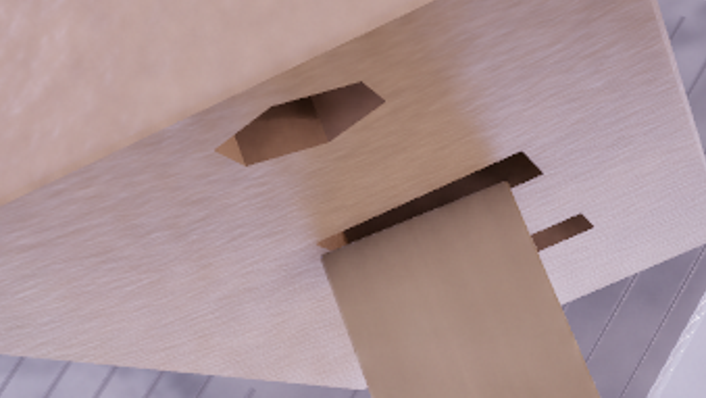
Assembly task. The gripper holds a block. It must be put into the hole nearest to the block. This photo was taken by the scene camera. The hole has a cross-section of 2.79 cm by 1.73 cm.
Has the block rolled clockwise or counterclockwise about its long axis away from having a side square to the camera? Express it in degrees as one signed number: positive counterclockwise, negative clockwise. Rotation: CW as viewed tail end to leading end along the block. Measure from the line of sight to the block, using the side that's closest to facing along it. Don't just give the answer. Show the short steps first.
Across its leading end, its midline runs from (327, 265) to (509, 191)
Square to the camera, that would run from (327, 264) to (509, 192)
So it's rolled about 1° counterclockwise
=> 1

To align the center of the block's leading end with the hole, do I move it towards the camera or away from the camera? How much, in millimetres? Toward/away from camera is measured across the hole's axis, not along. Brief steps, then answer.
Leading end at (418, 228), hole at (432, 207)
Gap along the axis ≈ 0.9 mm
Pushed straight in, it lands at (415, 222)
Its miss has a component of 6.8 px away from the camera
Scale that way ≈ 1.68 px/mm
Offset = 6.8 / 1.68 = 4.0 mm
=> 4.0 mm towards

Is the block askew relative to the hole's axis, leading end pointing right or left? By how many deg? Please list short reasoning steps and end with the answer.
Leading end at (418, 228)
20 mm back along its center line: (477, 377)
If it were straight, that would be at (478, 376)
The difference has a component of 0.8 px left
At about 8.08 px/mm, that's 0.8 / 8.08 = 0.1 mm
Its tail end leans asin(0.1 / 20) = 0° that way
=> 0°

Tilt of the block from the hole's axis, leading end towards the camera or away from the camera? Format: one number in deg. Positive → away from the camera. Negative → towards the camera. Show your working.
If it were straight, the block would be seen about 78° from end-on
It's seen about 78° from end-on
Its tail end leans 78 - 78 = 0°
=> 0

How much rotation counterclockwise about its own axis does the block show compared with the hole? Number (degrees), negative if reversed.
-8

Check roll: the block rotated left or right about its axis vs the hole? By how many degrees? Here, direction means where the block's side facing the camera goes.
8° right

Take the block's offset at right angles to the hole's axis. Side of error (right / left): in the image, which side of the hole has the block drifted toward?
Left
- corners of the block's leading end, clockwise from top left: (318, 255), (506, 179), (511, 203), (336, 274)
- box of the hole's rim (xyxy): [313, 150, 544, 259]
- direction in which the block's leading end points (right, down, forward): [-0.34, -0.87, 0.36]
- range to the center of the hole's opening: 18.7 cm
